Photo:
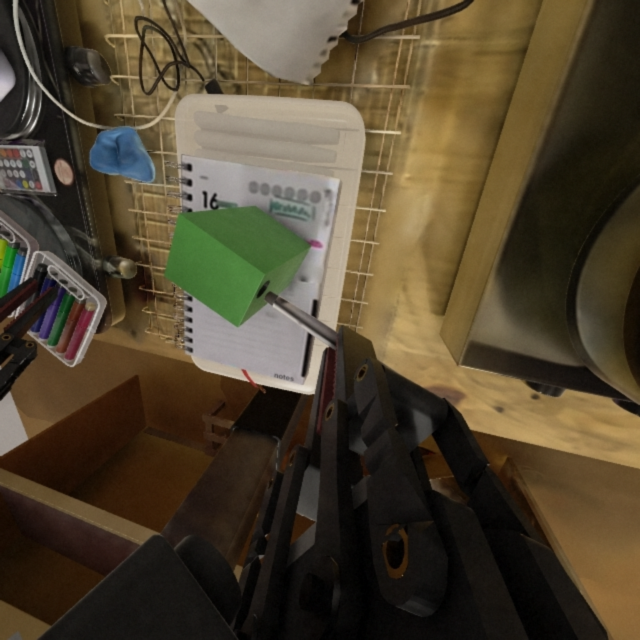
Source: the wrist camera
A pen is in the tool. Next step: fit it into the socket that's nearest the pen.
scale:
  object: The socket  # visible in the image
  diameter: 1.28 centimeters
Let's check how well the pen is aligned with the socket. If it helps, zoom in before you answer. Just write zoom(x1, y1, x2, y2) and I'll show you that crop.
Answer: zoom(230, 240, 330, 340)
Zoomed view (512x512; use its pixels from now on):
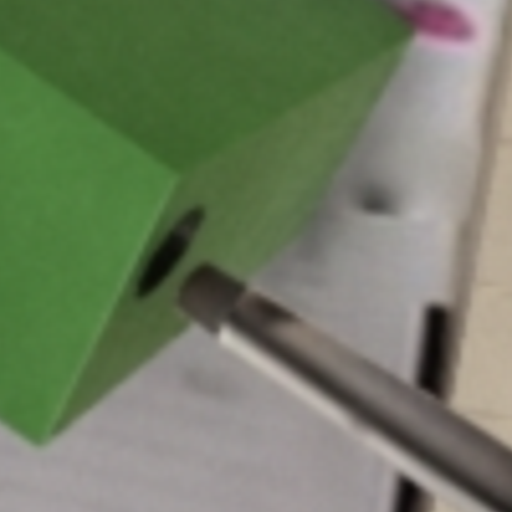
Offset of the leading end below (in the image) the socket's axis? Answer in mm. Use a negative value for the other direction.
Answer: 1.7
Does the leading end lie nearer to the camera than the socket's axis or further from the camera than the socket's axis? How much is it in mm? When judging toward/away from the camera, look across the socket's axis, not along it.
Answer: Can't tell exactly from this view: somewhere between 12.0 mm nearer and 0.0 mm. I'd look again from closer, or from another side.
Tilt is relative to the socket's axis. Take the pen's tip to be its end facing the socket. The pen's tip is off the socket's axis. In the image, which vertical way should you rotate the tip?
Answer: Up
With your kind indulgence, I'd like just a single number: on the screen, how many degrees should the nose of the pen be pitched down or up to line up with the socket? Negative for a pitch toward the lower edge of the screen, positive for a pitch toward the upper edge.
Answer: +2°
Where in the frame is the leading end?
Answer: (189, 282)
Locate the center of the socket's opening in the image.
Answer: (170, 252)
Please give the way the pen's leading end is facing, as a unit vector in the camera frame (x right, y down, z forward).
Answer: [-0.83, -0.55, 0.00]
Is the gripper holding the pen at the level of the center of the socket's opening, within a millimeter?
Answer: No
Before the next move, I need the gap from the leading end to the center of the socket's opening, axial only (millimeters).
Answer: 5.5
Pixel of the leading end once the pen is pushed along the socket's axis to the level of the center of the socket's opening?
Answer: (153, 257)
